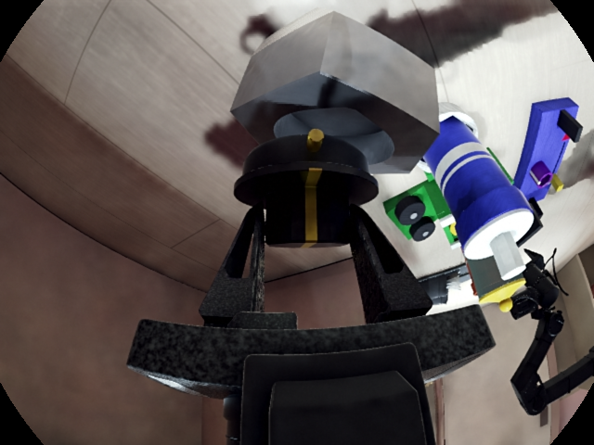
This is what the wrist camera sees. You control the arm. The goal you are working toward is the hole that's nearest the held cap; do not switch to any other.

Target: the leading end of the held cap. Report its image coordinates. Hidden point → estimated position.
(305, 164)
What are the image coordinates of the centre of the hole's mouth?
(333, 143)
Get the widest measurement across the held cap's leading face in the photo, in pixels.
120
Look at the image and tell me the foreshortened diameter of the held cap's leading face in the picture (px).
50
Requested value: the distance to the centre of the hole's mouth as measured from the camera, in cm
15.6 cm
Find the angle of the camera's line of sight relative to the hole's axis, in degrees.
65
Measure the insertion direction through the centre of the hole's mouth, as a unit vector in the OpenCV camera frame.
[0.20, -0.98, 0.07]
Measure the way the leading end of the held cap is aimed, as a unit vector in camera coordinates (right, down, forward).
[0.00, -0.99, 0.16]
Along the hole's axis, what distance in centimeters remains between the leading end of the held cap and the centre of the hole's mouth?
2.3 cm
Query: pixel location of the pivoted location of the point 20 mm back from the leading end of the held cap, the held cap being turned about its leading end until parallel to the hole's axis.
(298, 197)
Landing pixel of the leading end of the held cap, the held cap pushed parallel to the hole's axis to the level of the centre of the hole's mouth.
(313, 128)
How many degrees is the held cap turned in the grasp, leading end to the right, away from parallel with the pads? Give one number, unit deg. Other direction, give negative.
1
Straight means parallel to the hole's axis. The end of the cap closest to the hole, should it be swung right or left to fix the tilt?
It should be swung right.
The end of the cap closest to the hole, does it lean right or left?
It leans left.
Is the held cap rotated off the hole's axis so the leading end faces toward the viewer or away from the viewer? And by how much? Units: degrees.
5° away
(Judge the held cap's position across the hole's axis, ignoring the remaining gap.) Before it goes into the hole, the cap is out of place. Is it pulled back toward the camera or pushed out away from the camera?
Pulled back
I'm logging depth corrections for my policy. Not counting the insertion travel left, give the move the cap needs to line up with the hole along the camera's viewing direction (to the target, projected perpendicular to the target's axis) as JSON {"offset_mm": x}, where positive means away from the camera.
{"offset_mm": 15}
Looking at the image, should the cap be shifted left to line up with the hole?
No
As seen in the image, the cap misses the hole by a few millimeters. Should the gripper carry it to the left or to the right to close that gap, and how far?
To the right, 14 mm
